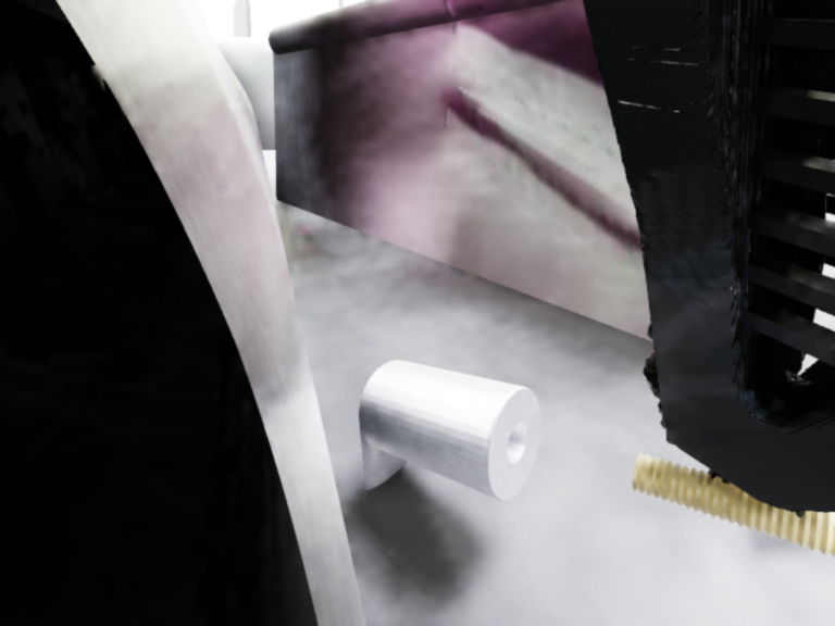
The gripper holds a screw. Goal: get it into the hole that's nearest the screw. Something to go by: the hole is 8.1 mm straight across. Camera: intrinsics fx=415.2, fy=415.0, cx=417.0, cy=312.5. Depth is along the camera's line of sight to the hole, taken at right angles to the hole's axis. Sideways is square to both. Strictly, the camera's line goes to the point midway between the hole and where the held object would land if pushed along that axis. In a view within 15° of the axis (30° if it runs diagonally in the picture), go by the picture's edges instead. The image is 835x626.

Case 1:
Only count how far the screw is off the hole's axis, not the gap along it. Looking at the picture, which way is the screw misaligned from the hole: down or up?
Up

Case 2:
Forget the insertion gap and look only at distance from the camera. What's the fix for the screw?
Move it away from the camera.

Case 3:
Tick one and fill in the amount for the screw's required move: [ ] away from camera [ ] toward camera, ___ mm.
Away from camera, 4.8 mm
